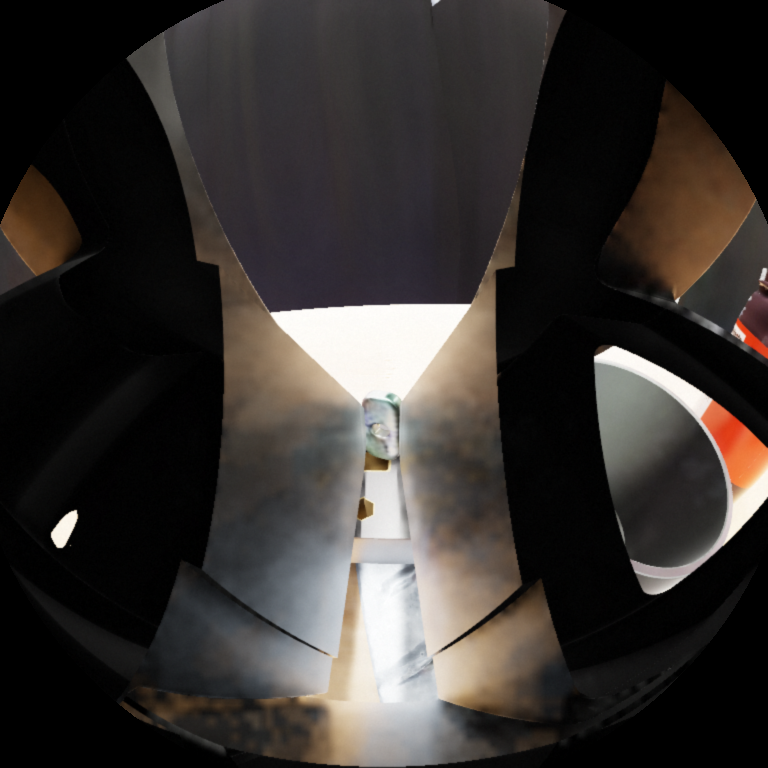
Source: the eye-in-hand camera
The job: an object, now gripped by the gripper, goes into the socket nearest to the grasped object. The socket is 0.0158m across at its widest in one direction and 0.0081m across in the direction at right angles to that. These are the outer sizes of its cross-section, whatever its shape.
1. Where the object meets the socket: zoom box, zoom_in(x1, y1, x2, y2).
zoom_in(330, 370, 460, 500)
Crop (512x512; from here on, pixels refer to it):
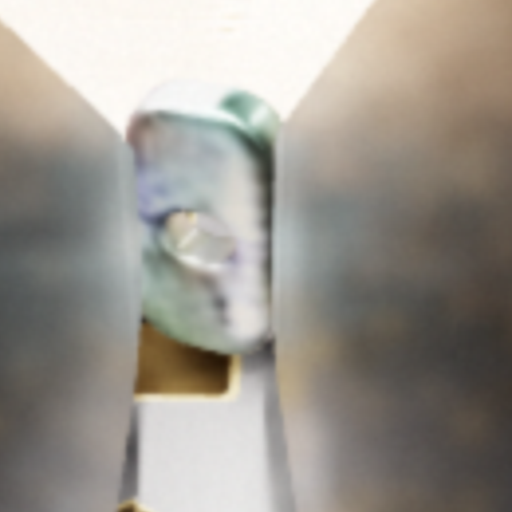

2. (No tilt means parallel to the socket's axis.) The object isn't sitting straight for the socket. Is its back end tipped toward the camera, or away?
Away

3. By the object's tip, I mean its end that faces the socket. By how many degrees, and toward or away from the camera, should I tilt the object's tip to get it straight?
8 degrees, away from the camera.

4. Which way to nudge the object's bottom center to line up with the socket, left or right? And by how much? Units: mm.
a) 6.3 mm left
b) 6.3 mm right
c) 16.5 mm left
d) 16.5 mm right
a

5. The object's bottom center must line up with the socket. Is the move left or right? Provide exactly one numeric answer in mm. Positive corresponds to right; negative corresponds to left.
-6.3

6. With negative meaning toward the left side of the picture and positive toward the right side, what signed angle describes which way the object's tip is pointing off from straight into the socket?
-2°

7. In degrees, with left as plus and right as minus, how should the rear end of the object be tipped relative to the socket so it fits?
+2°

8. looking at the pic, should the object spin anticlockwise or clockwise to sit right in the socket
anticlockwise

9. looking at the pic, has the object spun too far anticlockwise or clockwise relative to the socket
clockwise

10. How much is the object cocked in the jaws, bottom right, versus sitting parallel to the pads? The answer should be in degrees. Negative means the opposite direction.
0

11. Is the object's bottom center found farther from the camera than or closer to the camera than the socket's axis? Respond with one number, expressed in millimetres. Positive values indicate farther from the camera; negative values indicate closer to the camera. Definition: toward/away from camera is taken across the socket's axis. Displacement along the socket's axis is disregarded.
0.4

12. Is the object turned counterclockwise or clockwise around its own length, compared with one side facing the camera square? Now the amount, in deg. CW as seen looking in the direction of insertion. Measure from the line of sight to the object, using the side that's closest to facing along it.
clockwise, 22 degrees

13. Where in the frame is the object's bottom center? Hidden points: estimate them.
(211, 334)

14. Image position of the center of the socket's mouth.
(144, 358)

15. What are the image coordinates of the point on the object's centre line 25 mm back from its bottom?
(204, 100)

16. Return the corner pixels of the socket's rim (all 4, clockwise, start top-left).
(63, 322), (232, 324), (230, 396), (53, 393)

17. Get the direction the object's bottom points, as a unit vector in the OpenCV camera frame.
[0.02, 0.86, 0.51]

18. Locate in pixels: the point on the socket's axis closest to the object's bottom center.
(142, 345)

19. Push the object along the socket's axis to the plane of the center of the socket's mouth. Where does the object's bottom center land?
(212, 348)
